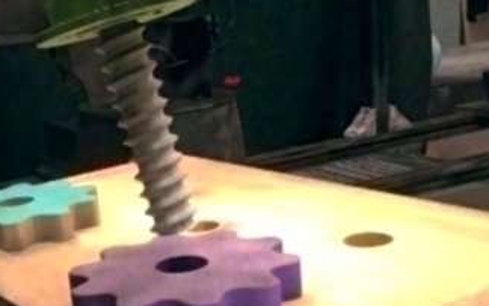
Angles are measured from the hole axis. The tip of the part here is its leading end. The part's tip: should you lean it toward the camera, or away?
away
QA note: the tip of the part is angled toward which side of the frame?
Right
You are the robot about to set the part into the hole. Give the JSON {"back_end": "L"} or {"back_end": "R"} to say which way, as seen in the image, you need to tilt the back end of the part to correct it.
{"back_end": "R"}
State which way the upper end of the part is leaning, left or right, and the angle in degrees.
Left, 10 degrees
